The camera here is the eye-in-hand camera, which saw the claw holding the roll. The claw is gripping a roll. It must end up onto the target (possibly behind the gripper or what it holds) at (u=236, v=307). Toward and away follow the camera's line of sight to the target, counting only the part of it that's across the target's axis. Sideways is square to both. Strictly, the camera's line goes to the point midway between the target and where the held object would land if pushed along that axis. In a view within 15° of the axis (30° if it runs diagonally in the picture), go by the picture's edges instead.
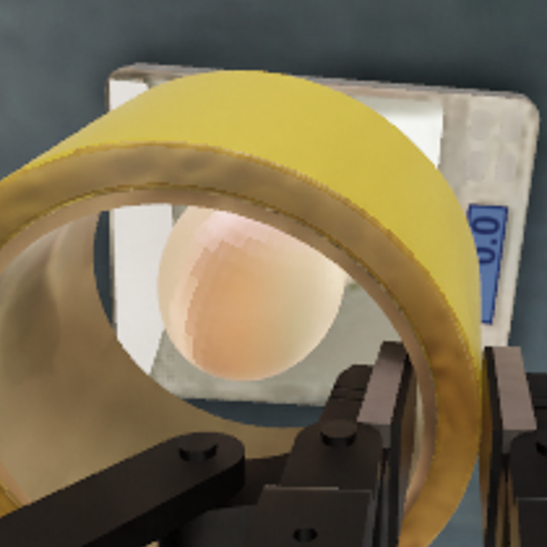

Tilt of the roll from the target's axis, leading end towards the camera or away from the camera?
Towards
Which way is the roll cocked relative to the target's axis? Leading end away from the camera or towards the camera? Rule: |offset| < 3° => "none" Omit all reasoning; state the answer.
Towards
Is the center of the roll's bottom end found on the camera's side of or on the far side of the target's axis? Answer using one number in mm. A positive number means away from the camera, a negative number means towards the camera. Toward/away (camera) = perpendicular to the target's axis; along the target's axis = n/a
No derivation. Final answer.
-11.7
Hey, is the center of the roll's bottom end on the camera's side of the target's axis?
Yes
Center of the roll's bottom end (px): (264, 287)
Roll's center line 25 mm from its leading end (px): (237, 340)
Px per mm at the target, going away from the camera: 3.7
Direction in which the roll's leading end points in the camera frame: [0.04, -0.44, 0.90]
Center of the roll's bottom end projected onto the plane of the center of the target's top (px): (270, 276)
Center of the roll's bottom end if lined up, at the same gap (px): (229, 320)
